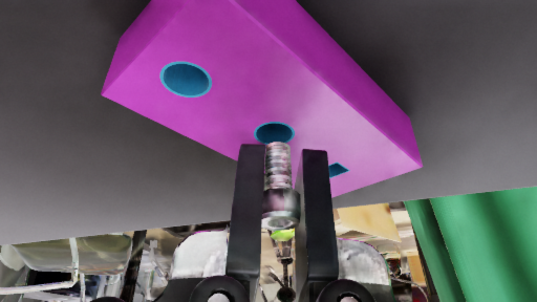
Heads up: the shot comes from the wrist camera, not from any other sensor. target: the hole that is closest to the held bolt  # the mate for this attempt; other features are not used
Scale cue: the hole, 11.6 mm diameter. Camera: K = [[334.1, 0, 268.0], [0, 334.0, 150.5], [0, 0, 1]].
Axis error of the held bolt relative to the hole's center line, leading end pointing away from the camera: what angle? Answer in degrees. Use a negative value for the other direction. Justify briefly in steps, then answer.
Leading end at (277, 149)
20 mm back along its center line: (279, 211)
If it were straight, that would be at (278, 211)
The difference has a component of 0.1 px towards the camera
At about 1.37 px/mm, that's 0.1 / 1.37 = 0.1 mm
Its tail end leans asin(0.1 / 20) = 0° that way
Final answer: 0

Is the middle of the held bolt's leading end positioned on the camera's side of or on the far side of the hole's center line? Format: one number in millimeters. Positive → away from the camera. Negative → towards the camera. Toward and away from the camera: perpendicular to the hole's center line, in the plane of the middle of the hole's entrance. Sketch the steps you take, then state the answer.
Leading end at (277, 149), hole at (274, 134)
Gap along the axis ≈ 7.1 mm
Pushed straight in, it lands at (277, 130)
Its miss has a component of 4.1 px towards the camera
Scale that way ≈ 1.81 px/mm
Offset = 4.1 / 1.81 = 2.3 mm
Final answer: -2.3
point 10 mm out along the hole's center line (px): (274, 161)
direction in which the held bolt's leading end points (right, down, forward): [-0.01, -0.85, 0.53]
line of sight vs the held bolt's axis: 58°
